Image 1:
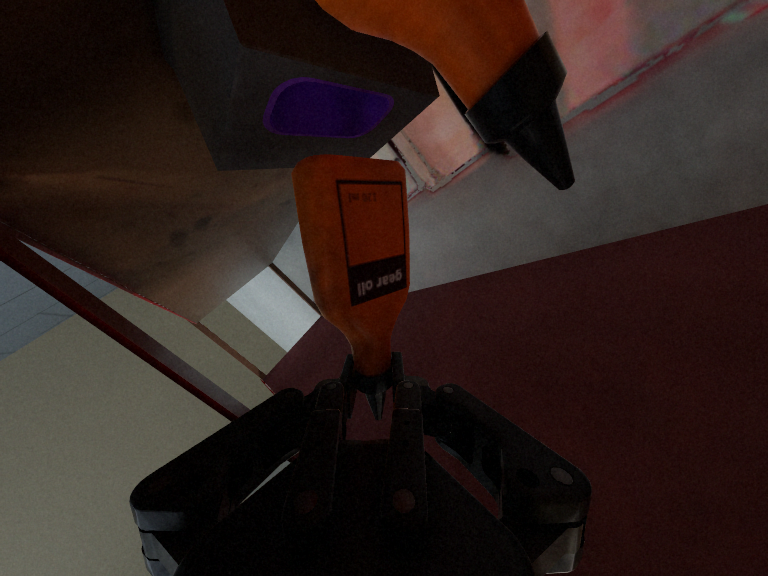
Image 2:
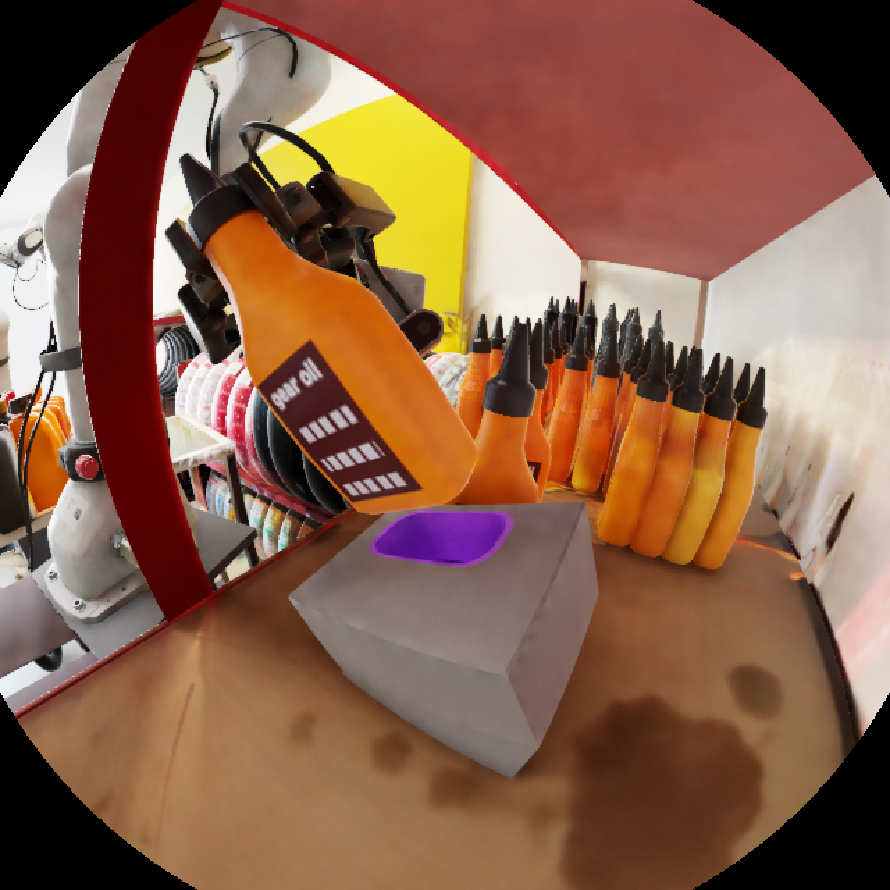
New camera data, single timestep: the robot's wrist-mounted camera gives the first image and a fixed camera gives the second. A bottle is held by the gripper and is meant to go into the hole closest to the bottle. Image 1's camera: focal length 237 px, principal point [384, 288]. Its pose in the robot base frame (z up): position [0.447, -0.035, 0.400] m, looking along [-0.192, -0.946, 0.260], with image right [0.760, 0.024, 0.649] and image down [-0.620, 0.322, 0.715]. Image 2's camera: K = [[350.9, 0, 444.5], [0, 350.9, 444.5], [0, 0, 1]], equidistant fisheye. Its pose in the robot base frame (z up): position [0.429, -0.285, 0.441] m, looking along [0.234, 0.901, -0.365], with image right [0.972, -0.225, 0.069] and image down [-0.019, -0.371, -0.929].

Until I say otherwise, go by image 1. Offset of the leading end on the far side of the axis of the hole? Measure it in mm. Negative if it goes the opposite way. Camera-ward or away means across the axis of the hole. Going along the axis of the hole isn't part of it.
0

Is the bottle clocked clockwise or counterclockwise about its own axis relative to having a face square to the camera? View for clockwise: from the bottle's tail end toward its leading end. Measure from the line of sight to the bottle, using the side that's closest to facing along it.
Clockwise

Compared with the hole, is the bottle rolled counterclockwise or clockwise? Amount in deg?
Counterclockwise, 3°

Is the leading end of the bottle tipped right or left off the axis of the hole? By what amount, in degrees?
Right, 14°

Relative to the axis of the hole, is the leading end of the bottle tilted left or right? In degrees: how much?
Right, 14°

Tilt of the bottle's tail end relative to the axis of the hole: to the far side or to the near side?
Far side

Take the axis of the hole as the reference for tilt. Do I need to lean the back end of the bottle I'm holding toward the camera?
Yes.

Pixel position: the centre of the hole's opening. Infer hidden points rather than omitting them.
[334, 114]

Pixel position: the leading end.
[351, 163]

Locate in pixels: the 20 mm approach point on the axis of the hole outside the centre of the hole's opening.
[348, 157]

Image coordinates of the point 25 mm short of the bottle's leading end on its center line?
[357, 216]

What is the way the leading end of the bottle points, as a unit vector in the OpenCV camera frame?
[-0.08, -0.95, -0.30]

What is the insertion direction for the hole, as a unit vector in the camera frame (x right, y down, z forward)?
[-0.33, -0.93, -0.15]

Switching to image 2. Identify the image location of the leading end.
[417, 485]

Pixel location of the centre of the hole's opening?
[436, 534]

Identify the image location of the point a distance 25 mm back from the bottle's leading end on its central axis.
[378, 436]

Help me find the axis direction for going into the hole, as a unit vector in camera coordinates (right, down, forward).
[0.32, 0.91, 0.27]

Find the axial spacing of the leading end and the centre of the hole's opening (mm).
23 mm

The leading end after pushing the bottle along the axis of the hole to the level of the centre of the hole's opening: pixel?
[436, 534]

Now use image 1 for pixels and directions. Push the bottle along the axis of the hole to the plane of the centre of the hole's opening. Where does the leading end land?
[334, 114]

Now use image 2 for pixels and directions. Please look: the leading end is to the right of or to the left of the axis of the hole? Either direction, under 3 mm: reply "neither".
neither
